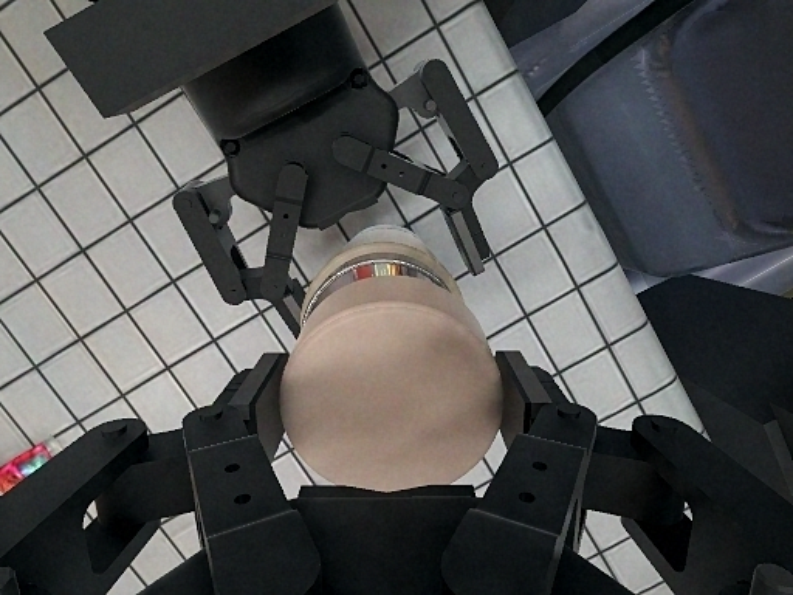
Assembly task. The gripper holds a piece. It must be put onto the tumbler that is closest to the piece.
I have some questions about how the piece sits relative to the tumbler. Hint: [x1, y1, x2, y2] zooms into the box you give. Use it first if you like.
[180, 160, 580, 560]
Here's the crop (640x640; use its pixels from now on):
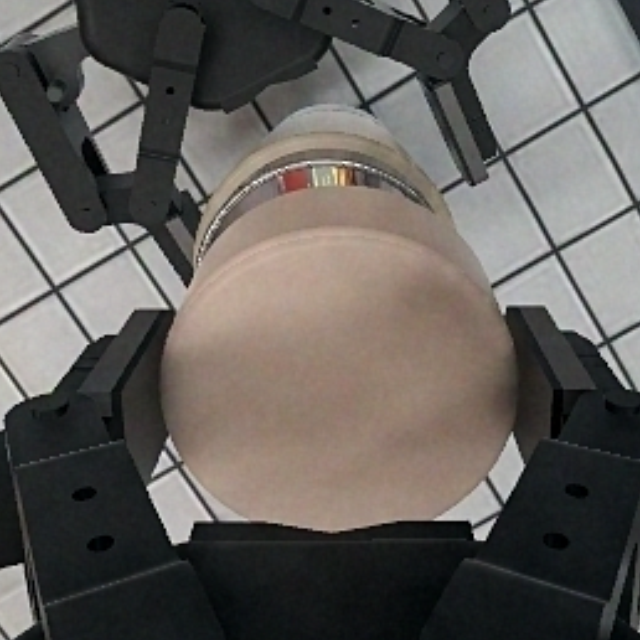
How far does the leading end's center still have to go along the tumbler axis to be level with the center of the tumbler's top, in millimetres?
7.8 mm
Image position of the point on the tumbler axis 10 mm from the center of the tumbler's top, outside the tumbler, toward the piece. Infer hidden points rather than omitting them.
(325,303)
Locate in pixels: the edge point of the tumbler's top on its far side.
(324,415)
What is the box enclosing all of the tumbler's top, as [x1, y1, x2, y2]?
[193, 157, 459, 414]
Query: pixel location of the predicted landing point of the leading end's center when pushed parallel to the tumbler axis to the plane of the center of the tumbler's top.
(340,320)
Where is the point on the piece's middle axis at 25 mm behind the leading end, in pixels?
(339,400)
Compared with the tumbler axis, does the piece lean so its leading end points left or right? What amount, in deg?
Right, 0.6°
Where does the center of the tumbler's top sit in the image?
(326,289)
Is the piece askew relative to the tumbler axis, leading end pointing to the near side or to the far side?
Near side
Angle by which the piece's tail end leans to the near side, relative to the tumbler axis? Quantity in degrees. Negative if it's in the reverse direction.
-9.0
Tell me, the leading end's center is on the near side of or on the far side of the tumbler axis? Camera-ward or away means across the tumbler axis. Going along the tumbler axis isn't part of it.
Far side
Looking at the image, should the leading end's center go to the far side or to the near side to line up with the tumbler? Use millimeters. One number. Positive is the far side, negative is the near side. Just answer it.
-6.8
